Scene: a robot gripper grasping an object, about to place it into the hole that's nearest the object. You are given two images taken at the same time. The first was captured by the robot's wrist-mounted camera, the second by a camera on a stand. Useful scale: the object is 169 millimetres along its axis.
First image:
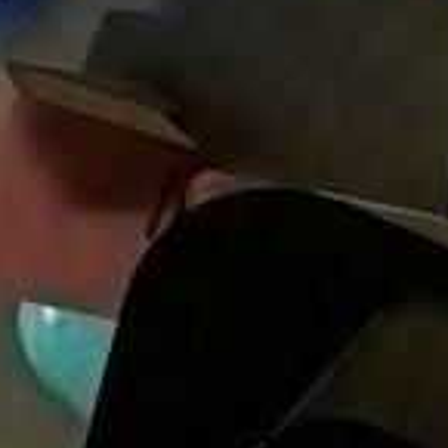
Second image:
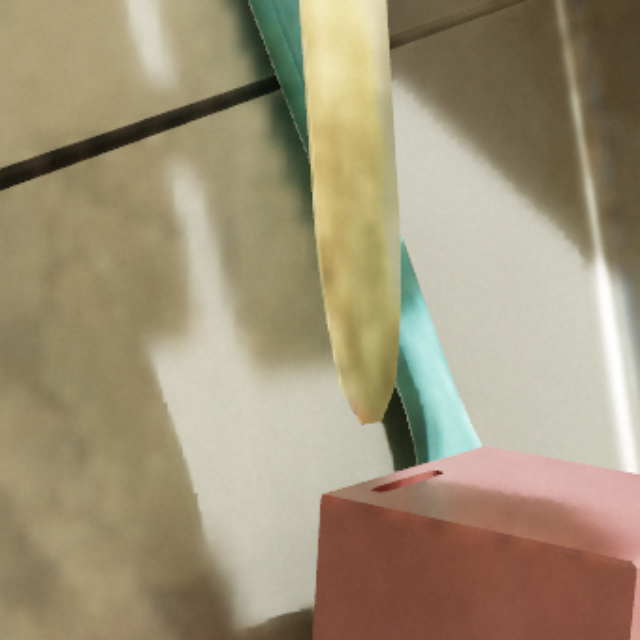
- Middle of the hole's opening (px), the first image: [160, 205]
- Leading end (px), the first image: [190, 187]
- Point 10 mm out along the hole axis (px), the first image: [174, 223]
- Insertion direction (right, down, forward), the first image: [-0.49, -0.34, 0.80]
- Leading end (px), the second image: [371, 423]
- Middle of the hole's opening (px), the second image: [408, 480]
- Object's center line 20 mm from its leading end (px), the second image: [362, 256]
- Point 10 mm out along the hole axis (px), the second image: [413, 402]
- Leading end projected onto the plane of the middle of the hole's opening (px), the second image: [366, 488]
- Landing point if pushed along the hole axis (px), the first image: [179, 174]

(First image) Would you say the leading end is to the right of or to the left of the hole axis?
Right

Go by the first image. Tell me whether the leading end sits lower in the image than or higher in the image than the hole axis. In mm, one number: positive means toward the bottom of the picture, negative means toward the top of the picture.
-6

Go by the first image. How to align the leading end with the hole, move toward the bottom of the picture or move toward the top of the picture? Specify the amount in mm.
6 mm down

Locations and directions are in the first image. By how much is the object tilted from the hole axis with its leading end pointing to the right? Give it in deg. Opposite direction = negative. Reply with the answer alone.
-7

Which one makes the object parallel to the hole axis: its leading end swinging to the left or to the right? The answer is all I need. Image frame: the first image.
Right

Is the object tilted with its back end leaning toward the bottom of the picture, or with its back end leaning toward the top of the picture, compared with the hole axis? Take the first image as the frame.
Down

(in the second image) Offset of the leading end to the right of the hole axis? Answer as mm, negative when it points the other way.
-5

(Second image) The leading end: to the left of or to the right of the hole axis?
Left
